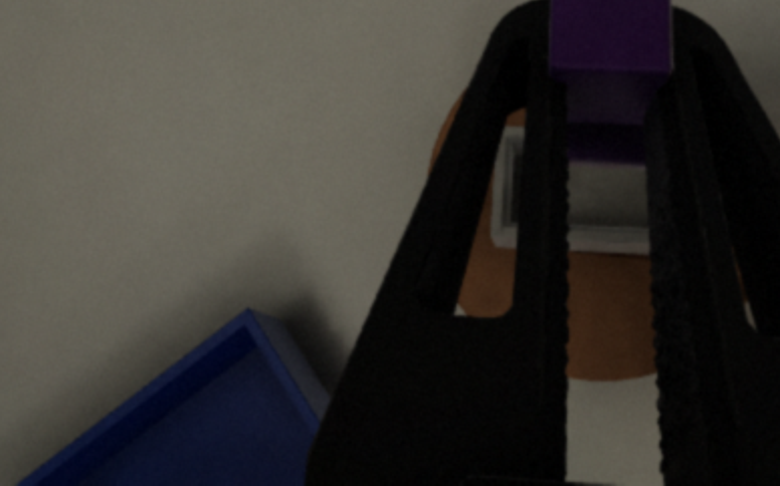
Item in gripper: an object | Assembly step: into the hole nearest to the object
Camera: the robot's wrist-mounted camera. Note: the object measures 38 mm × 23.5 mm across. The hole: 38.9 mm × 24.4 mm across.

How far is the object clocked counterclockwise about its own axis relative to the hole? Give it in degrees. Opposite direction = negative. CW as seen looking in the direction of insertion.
4
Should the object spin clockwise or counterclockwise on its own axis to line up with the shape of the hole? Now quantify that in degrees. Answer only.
4 degrees clockwise
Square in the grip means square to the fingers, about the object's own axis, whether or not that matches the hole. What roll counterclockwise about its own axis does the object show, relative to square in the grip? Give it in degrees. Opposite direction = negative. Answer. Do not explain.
1
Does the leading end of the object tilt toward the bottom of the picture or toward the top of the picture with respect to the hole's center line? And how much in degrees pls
13 degrees down
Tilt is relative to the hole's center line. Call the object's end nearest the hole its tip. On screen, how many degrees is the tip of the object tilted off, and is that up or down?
13°, down
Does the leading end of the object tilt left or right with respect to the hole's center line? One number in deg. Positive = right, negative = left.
-6
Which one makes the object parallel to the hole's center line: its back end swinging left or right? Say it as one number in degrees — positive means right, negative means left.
-6
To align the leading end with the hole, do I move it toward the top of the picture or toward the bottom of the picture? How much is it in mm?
1 mm down
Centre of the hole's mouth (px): (594, 199)
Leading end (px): (583, 198)
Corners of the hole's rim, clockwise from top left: (515, 137), (684, 153), (677, 263), (505, 244)
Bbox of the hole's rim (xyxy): [505, 137, 684, 263]
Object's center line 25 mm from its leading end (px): (587, 174)
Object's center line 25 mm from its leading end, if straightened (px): (574, 204)
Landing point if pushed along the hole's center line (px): (586, 196)
